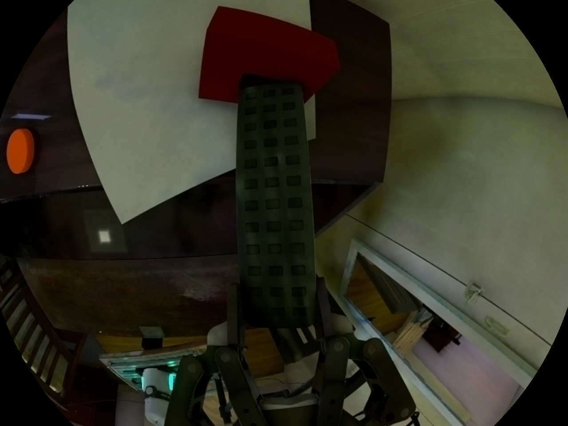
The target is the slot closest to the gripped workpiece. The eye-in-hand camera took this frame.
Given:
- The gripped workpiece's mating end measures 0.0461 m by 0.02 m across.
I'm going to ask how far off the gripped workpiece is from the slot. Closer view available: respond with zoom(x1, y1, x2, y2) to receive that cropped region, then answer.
zoom(100, 70, 430, 400)
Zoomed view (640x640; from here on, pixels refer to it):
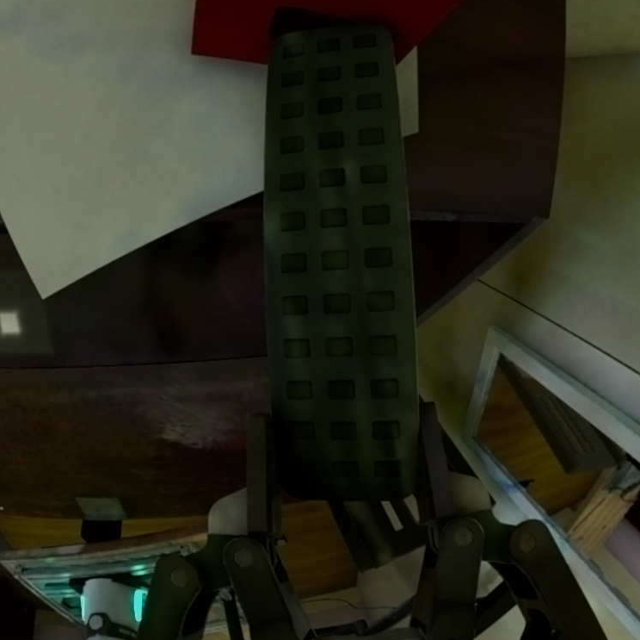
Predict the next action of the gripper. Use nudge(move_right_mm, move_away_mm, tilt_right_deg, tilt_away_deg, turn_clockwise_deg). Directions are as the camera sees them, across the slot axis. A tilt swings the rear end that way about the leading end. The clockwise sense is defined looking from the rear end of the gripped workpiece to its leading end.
nudge(-0.4, 0.4, -4, 0, 30)
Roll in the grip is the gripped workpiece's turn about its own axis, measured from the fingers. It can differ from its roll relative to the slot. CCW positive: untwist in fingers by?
-11.1°
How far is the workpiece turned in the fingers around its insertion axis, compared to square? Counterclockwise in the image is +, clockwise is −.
11.1°
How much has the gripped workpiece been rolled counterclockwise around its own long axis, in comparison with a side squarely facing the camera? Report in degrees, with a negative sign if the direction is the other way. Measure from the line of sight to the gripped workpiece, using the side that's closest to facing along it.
8.9
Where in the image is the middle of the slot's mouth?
(331, 35)
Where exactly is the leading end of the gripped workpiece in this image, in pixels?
(332, 39)
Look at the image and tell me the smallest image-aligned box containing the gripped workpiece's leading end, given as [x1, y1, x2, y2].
[279, 20, 383, 56]
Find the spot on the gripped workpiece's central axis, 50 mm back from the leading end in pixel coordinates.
(335, 152)
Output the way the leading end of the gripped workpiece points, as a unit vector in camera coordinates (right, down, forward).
[-0.04, -1.00, 0.08]
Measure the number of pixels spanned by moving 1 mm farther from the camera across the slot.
1.6
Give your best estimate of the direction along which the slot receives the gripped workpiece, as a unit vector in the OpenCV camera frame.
[0.02, -1.00, 0.10]
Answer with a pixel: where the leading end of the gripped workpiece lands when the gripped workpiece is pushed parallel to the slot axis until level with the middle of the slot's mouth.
(332, 34)
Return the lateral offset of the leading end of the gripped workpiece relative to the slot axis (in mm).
0.5 mm
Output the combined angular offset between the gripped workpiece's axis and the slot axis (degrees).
3.5°
